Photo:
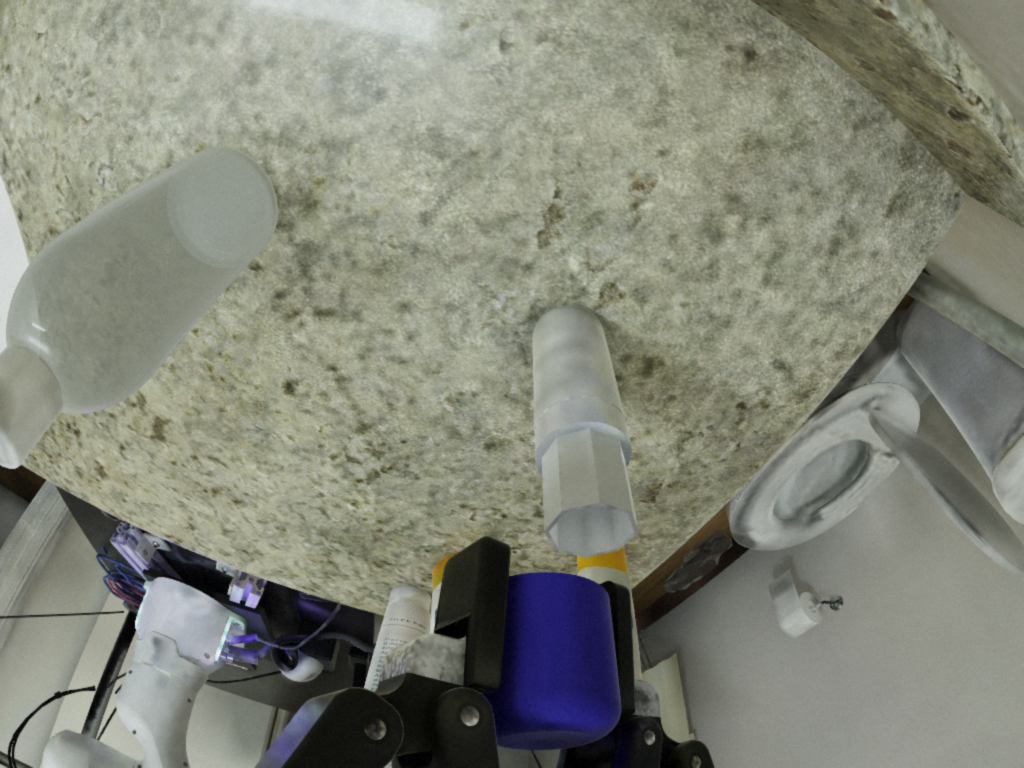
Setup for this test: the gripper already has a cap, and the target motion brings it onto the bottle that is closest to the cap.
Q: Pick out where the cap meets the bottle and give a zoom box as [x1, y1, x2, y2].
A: [300, 358, 710, 768]
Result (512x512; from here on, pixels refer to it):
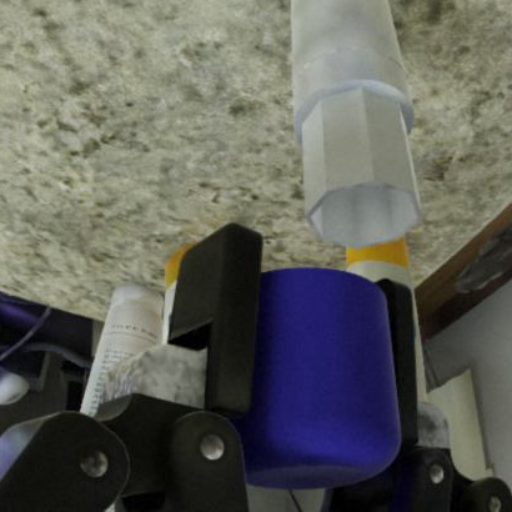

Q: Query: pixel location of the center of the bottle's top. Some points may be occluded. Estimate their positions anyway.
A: (365,217)

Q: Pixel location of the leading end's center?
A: (299,311)

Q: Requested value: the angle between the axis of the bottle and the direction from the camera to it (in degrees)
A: 55

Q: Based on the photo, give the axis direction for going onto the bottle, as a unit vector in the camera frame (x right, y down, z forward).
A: [0.03, -0.61, 0.79]

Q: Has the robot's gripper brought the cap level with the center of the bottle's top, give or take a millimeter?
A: no

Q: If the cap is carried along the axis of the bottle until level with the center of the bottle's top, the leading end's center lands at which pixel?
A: (298,192)

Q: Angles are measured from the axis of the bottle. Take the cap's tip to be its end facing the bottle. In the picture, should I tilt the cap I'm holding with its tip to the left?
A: No

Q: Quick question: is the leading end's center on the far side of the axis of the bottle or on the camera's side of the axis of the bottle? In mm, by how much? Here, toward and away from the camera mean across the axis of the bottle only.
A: 12.6 mm to the camera's side

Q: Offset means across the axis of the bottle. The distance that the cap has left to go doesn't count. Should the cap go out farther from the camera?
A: Yes
